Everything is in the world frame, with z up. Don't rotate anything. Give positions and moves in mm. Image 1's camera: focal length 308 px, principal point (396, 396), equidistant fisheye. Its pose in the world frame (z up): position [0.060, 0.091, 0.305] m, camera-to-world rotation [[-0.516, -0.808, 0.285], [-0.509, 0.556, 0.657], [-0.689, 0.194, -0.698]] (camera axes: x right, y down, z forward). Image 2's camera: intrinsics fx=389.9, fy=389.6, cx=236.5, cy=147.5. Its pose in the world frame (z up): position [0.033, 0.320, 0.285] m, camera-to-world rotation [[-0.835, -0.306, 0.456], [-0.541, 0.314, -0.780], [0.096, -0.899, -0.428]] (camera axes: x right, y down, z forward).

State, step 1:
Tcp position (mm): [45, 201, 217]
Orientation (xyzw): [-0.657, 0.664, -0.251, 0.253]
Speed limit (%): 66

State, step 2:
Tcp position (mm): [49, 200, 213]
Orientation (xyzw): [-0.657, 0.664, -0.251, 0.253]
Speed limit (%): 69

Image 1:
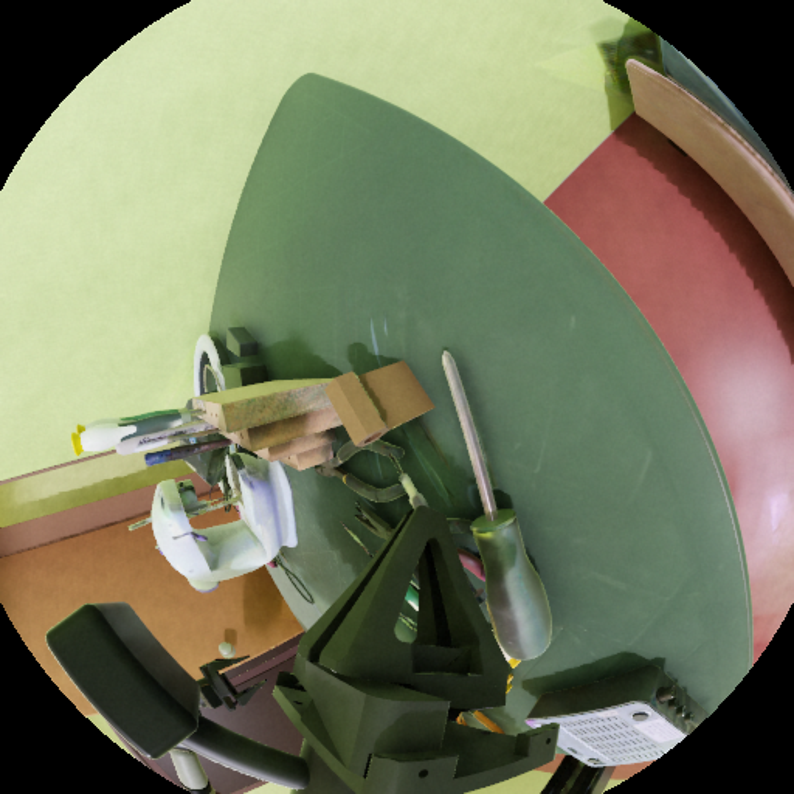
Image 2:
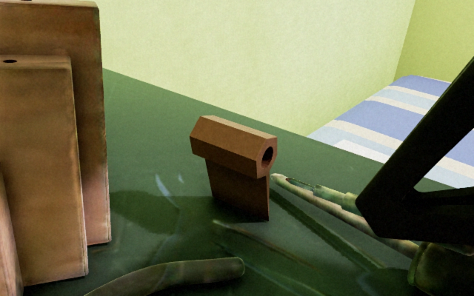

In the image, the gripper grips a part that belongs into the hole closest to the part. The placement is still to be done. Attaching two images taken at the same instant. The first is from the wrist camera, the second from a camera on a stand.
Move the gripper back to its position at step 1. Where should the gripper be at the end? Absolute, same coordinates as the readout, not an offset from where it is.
[45, 201, 217]
